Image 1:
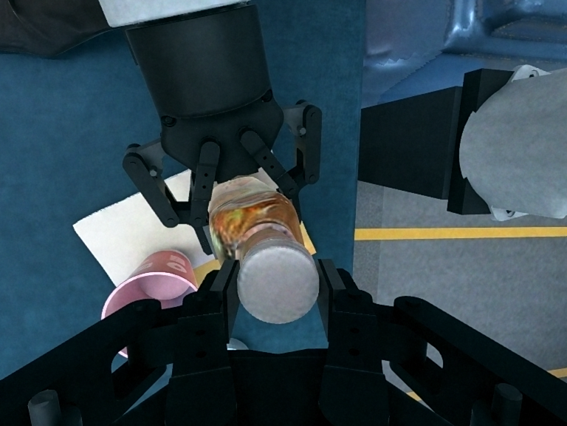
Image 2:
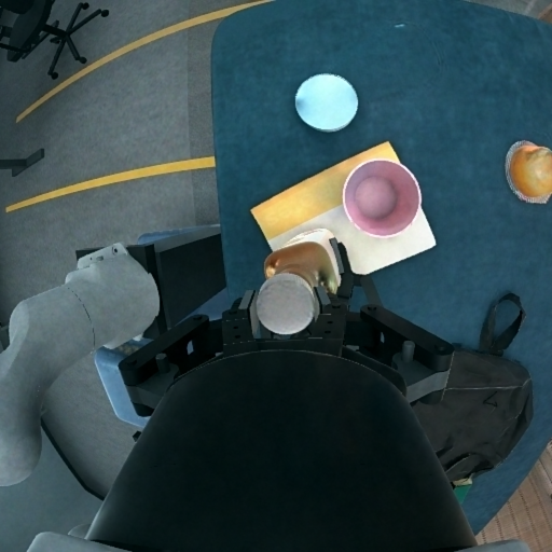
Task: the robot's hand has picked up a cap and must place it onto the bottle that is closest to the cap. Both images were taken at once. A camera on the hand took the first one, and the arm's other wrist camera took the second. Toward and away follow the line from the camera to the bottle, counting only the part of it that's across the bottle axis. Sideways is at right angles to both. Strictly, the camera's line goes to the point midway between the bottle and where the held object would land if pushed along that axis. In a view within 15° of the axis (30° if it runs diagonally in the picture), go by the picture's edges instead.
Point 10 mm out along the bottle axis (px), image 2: (288, 295)
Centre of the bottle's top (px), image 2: (291, 291)
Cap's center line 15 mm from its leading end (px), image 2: (285, 307)
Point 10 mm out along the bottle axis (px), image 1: (274, 267)
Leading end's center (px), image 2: (285, 299)
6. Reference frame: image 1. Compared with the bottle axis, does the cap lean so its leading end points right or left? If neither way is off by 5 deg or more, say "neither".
Right
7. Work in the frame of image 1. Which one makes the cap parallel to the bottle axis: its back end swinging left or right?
Right
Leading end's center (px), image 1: (278, 272)
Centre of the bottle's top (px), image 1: (271, 260)
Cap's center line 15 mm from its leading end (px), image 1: (278, 285)
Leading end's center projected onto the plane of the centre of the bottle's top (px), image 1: (271, 260)
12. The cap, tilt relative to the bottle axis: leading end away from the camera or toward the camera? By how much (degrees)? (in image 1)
Away, 6.2 deg
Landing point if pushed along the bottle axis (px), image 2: (290, 291)
